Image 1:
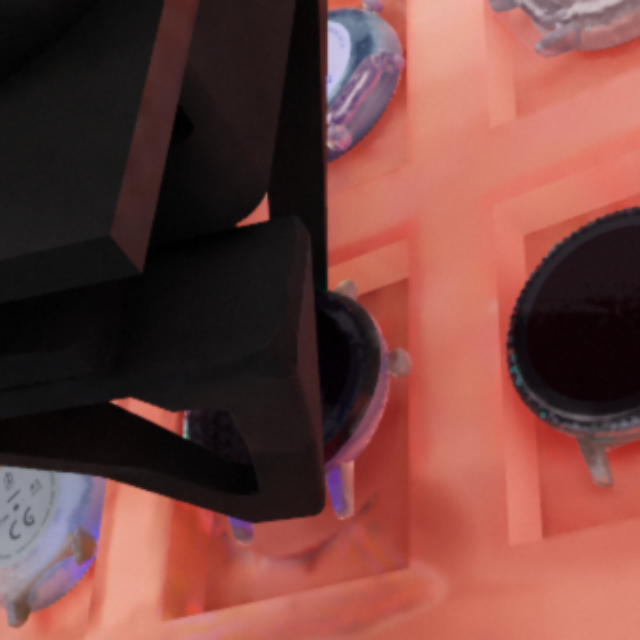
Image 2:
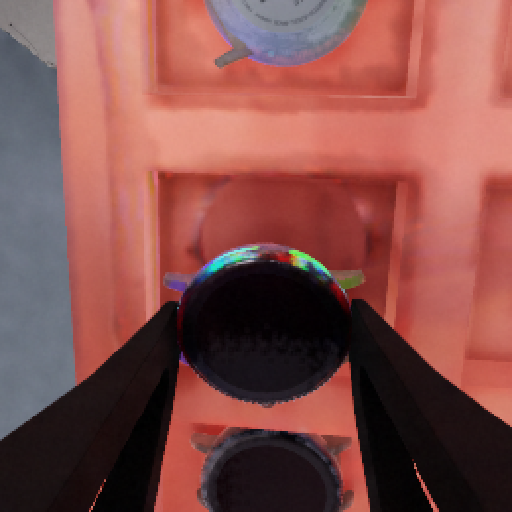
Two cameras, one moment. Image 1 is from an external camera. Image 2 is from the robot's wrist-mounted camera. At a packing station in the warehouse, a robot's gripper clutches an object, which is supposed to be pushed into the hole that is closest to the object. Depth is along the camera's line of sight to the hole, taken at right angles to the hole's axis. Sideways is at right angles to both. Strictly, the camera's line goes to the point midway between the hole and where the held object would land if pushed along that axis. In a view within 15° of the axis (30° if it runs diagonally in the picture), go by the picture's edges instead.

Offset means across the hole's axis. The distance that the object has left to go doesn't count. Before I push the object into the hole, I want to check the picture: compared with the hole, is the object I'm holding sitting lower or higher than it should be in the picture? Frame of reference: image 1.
higher
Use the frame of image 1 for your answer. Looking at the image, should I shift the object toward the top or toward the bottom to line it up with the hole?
Shift it toward the bottom of the image.
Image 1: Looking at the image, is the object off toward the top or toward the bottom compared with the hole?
It's off toward the top of the image.
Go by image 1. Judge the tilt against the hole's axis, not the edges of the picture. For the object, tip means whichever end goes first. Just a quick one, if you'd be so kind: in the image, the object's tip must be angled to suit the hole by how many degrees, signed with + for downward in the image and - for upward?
-5°
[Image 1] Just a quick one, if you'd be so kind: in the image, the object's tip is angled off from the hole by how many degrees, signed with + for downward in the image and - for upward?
+5°
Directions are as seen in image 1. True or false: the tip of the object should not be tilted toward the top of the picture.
False
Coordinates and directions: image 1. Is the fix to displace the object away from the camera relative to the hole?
Yes
